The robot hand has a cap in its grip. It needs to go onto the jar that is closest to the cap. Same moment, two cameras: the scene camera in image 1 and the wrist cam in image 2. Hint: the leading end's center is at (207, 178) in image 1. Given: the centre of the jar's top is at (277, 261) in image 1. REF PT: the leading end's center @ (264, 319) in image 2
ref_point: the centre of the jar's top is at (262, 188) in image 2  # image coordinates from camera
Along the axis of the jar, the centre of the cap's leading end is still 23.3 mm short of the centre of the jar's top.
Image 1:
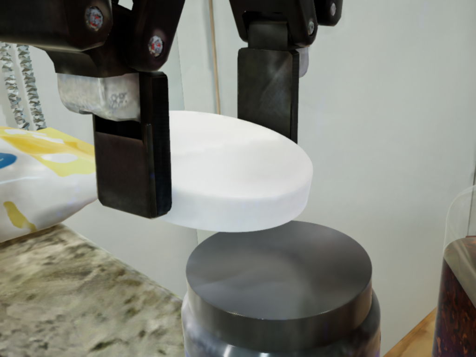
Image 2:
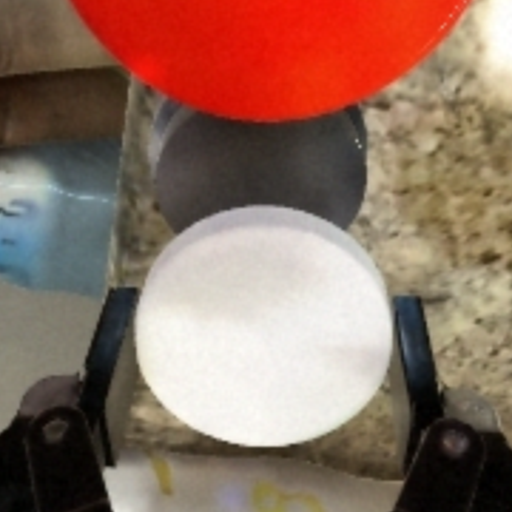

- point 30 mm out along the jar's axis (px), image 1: (274, 173)
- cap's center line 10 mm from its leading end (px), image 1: (211, 150)
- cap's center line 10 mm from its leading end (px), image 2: (263, 342)
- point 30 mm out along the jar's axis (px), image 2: (269, 261)
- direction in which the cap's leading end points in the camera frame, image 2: [0.01, -0.37, 0.93]
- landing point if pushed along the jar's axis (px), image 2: (260, 260)
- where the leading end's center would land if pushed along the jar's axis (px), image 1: (212, 241)

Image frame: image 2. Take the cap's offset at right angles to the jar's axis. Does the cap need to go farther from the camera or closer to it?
Closer to the camera, by 26 mm.

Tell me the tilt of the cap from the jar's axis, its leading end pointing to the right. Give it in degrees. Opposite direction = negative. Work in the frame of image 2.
5

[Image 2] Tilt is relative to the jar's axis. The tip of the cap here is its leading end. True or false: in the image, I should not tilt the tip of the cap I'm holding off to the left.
False

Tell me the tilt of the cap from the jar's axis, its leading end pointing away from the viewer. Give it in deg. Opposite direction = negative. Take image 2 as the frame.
12

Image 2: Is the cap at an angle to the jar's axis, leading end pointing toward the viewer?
no
